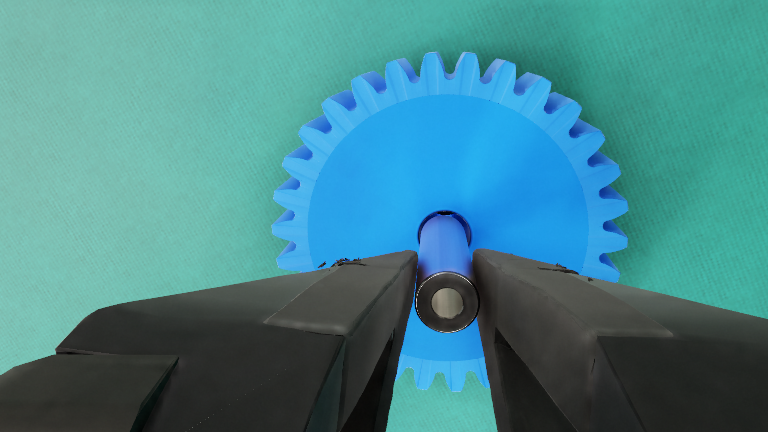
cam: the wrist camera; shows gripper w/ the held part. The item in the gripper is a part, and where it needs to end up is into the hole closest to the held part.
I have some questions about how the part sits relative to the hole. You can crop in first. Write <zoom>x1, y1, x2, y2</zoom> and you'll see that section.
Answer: <zoom>380, 160, 530, 310</zoom>
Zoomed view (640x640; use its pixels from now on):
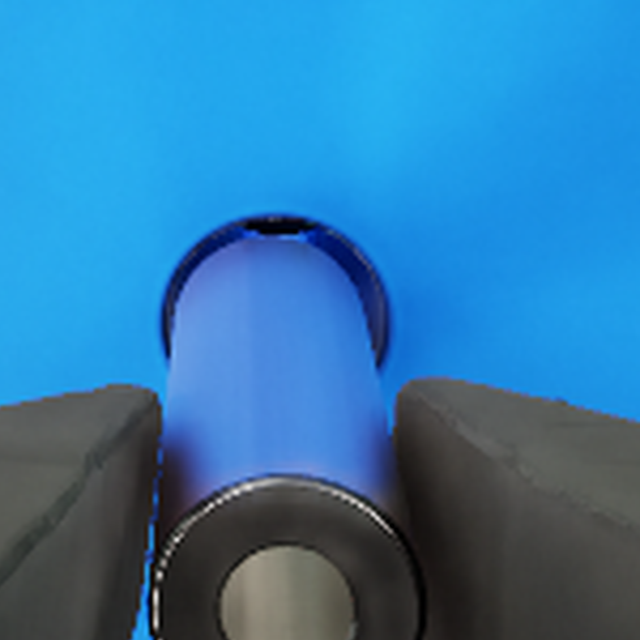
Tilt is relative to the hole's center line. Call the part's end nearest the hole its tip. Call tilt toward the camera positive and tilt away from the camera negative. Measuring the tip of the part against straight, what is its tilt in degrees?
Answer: -5°
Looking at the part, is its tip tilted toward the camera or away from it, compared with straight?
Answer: away
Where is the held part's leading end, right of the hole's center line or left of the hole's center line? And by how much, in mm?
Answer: 0 mm
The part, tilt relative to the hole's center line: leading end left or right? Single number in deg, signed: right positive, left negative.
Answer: -1
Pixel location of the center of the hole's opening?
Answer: (275, 325)
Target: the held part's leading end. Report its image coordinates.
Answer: (268, 327)
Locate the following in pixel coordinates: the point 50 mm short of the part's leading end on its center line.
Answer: (285, 586)
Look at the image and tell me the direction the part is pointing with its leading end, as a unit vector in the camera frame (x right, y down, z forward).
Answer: [0.08, -0.19, 0.98]
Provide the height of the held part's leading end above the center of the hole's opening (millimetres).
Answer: 2 mm
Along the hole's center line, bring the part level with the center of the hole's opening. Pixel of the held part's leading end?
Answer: (269, 319)
